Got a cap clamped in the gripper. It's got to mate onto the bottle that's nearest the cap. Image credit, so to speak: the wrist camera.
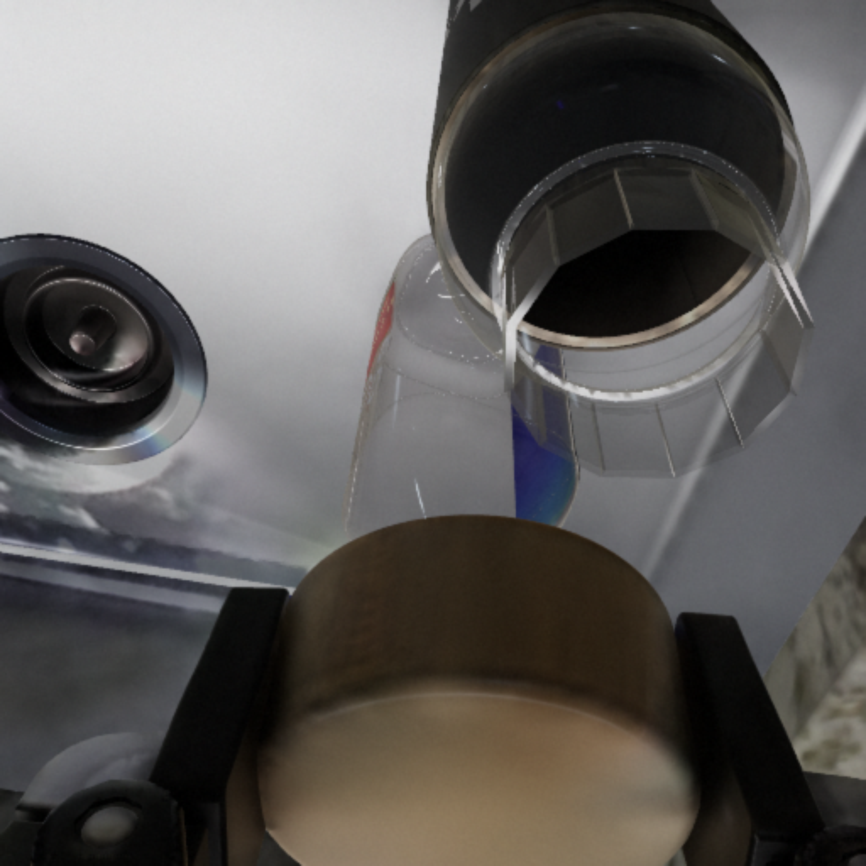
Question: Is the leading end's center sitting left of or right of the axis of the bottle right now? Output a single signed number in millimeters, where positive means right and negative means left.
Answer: -28.5
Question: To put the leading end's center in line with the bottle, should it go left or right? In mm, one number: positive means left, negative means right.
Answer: -28.5
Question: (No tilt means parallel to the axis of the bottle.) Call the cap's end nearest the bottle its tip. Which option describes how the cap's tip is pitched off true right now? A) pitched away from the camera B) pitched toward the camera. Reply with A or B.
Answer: B
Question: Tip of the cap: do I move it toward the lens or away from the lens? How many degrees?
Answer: Away from the lens, 4°
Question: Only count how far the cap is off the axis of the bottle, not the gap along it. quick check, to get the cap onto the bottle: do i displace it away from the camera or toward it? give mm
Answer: toward the camera, 18.6 mm
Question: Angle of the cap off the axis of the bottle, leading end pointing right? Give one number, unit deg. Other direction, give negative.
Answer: 1
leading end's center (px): (475, 651)
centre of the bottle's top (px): (655, 360)
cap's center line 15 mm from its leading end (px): (473, 755)
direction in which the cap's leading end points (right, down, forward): [0.05, -0.63, 0.77]
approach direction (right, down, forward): [0.04, -0.58, 0.81]
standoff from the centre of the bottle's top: 34.8 mm
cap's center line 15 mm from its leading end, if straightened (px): (474, 750)
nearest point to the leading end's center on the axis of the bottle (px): (700, 519)
